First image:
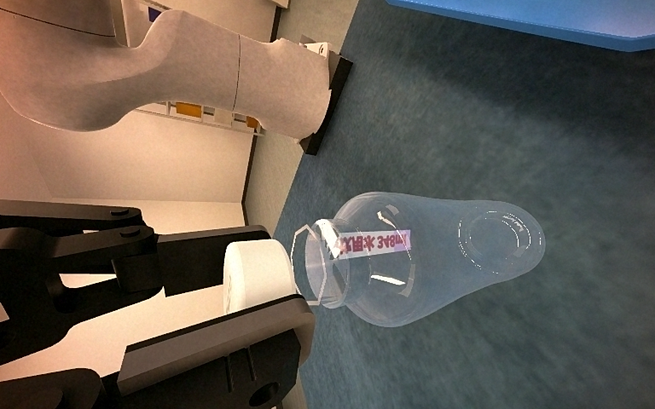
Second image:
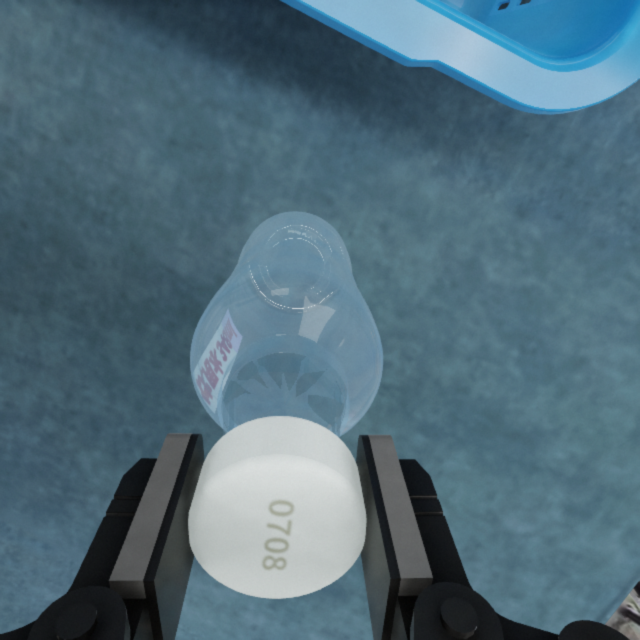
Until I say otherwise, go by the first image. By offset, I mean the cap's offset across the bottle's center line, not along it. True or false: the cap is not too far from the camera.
False
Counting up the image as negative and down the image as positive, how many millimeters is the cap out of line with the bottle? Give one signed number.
+6.7 mm
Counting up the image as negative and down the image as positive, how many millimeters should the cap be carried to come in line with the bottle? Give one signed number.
-6.7 mm
